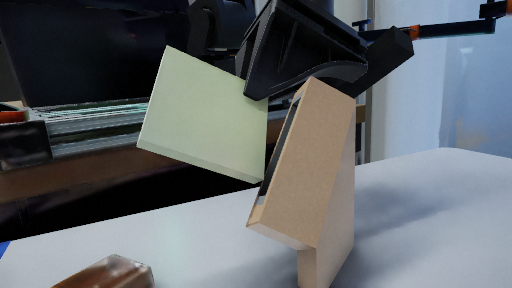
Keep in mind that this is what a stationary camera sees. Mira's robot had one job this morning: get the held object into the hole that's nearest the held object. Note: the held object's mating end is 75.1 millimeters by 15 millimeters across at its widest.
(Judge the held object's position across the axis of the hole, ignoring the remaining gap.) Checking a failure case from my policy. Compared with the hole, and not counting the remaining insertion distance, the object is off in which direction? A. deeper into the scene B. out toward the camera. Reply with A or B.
A

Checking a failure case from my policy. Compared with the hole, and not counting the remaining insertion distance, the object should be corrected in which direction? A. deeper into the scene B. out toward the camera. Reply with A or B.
B

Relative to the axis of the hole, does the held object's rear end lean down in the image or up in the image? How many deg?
down, 8°

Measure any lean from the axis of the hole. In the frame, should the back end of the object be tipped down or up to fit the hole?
up

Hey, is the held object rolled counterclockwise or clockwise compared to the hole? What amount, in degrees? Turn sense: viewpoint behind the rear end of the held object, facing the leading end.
counterclockwise, 10°

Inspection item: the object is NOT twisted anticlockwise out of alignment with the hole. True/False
False

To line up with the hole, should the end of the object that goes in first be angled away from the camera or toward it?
toward

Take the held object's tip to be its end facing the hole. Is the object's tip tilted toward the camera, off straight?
No.

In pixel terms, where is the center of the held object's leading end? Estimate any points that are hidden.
[261, 135]

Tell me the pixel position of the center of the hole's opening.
[280, 144]

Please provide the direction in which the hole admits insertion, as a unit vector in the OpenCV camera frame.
[0.89, 0.44, 0.15]

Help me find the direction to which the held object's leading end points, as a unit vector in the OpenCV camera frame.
[0.89, 0.28, 0.36]

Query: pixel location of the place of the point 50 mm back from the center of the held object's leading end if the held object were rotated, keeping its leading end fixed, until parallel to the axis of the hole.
[197, 102]

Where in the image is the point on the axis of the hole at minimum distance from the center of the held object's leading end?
[265, 137]

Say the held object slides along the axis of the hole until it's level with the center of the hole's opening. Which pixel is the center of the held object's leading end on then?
[275, 141]
